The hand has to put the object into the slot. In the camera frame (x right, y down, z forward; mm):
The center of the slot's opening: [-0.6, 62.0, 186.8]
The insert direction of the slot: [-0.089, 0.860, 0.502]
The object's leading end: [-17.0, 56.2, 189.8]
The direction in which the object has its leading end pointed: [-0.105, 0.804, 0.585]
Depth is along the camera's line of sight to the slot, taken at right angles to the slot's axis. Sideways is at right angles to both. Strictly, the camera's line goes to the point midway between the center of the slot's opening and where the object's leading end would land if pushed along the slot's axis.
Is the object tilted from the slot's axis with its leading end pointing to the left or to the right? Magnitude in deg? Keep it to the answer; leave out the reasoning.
1° left
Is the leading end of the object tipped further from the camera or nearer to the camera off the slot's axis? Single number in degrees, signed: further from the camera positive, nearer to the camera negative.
6
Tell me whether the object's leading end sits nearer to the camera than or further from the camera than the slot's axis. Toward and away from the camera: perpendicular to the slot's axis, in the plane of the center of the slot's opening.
further
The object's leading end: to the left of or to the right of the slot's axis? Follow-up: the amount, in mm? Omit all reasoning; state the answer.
16.8 mm left
